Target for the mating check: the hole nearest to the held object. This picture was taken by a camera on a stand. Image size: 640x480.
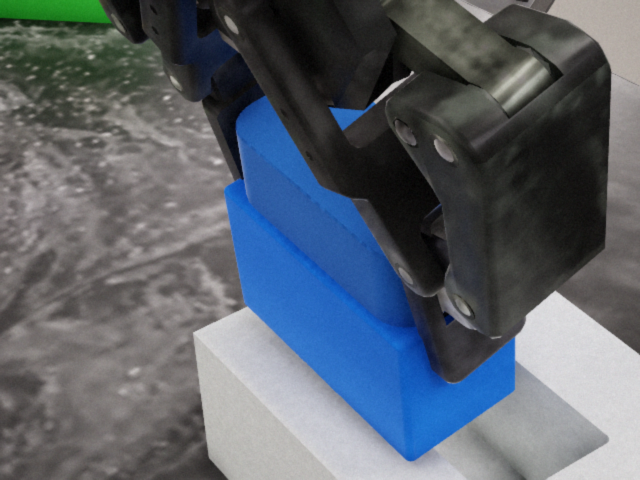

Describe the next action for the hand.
Tilt the held object's top 2.1° to the right and 8.0° further from the camera, pivoting on its lower end. Twist it 2.0° clockwise, as seen from its top. Move the held object 20 mm to the right and 11 mm nearer to the camera. Then push it straight in.
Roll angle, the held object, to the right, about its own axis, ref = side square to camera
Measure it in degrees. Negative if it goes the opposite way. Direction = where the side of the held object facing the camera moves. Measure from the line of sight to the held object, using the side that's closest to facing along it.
34.5
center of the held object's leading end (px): (375, 343)
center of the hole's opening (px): (461, 390)
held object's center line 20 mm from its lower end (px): (369, 285)
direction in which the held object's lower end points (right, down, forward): [0.09, 0.69, 0.72]
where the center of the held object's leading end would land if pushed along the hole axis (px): (375, 359)
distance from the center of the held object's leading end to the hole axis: 22 mm
